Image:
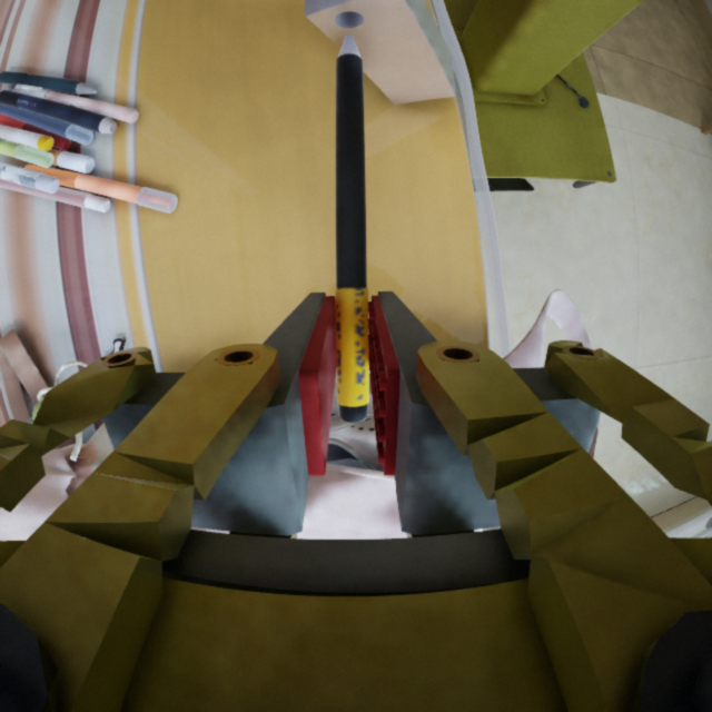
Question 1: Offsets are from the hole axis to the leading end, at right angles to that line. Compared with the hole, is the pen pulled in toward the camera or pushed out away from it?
Pushed out

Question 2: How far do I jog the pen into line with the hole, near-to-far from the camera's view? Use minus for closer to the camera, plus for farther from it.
-8.3 mm

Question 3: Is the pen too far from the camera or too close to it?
Too far from the camera, by 8.3 mm.

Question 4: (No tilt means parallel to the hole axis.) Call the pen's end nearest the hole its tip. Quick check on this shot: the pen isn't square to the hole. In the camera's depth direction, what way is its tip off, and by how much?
Away from the camera, 4°

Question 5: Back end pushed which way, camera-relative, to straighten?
Away from the camera.
